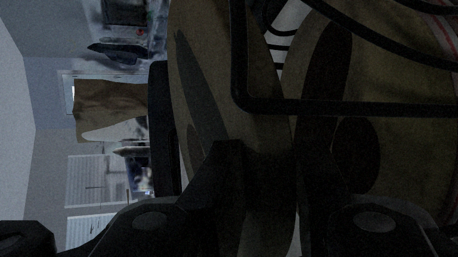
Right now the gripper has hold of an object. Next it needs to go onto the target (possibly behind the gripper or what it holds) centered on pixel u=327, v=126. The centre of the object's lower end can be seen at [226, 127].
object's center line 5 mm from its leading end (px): [213, 129]
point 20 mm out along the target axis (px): [279, 127]
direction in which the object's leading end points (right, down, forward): [0.93, -0.19, 0.30]
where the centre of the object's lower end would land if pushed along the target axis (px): [327, 124]
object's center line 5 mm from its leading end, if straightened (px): [213, 127]
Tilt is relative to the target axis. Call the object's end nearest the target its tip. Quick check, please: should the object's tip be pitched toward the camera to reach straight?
Yes
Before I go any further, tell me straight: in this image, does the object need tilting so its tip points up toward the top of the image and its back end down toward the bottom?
No
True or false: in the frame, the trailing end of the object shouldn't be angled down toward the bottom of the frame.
True
